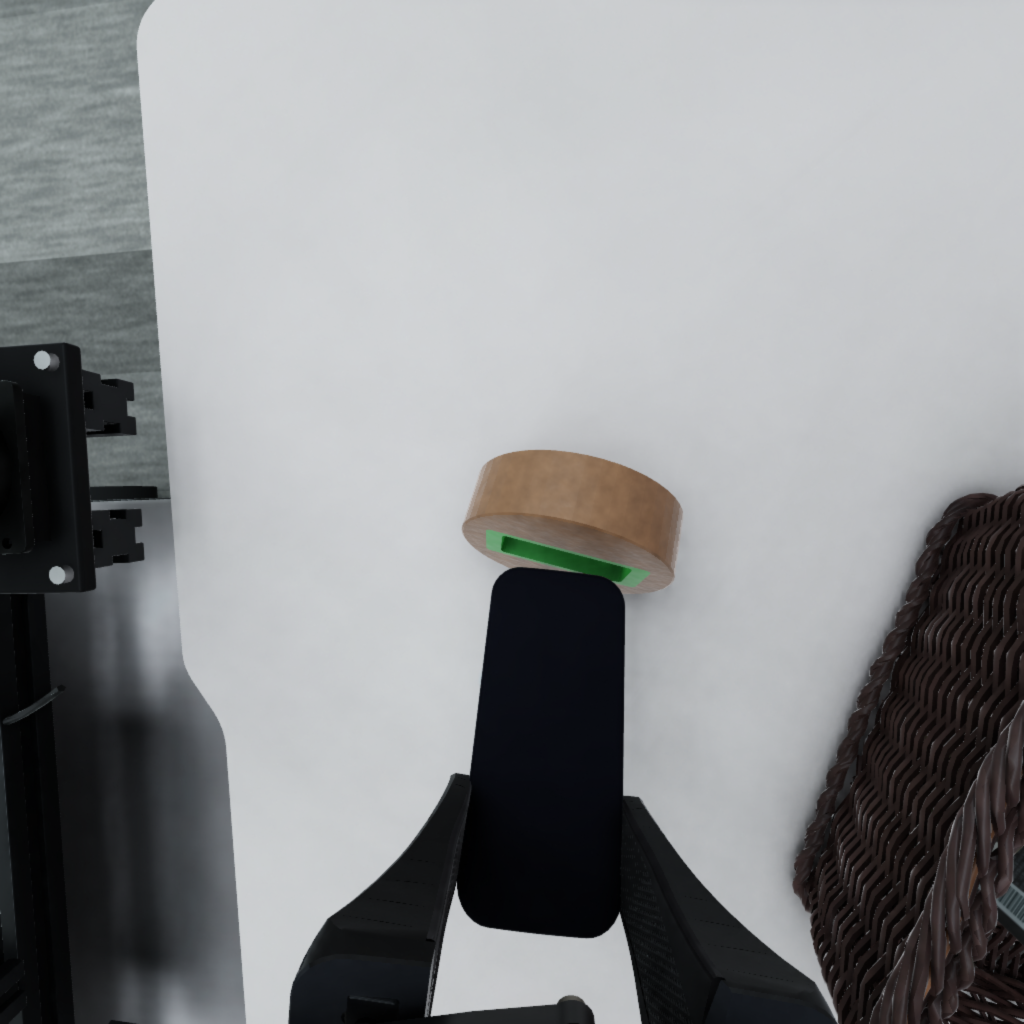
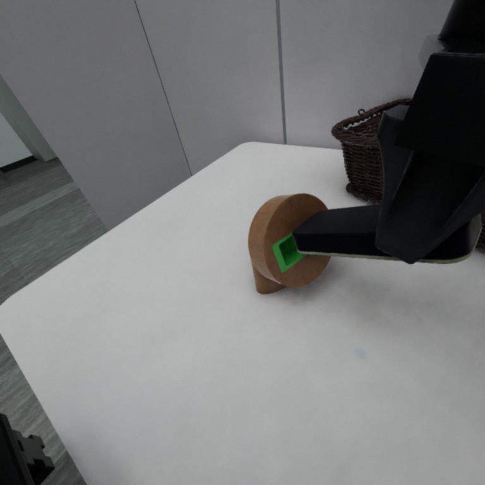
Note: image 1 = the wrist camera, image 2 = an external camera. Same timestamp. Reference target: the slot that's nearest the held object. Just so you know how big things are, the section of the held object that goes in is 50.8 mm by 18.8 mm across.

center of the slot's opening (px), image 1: [563, 559]
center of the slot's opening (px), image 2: [302, 241]
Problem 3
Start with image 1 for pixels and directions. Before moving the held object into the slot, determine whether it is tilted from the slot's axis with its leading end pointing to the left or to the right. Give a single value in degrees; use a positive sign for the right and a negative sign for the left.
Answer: -9
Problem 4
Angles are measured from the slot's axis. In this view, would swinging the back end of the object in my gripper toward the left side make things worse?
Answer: No
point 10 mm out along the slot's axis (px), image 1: [558, 581]
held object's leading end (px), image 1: [557, 575]
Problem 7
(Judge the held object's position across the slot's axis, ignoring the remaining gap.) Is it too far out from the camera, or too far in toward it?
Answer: Too far in toward the camera, 13.5 mm.
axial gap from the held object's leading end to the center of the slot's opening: 0.0107 m
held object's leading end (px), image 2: [305, 230]
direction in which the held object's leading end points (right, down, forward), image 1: [0.10, -0.92, 0.38]
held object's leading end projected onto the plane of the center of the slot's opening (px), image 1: [563, 550]
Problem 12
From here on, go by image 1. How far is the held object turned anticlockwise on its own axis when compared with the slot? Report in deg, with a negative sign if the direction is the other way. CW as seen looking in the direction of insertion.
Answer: -1
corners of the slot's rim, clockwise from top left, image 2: [278, 245], [318, 217], [324, 238], [286, 266]
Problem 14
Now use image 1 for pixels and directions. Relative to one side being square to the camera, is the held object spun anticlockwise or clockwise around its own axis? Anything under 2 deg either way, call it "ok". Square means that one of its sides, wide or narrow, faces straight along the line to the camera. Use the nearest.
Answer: clockwise
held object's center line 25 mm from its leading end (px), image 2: [330, 230]
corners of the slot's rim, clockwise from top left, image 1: [501, 535], [633, 569], [620, 582], [501, 551]
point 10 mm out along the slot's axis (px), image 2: [310, 242]
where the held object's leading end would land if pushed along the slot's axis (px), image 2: [297, 230]
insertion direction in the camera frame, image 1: [0.26, -0.90, 0.35]
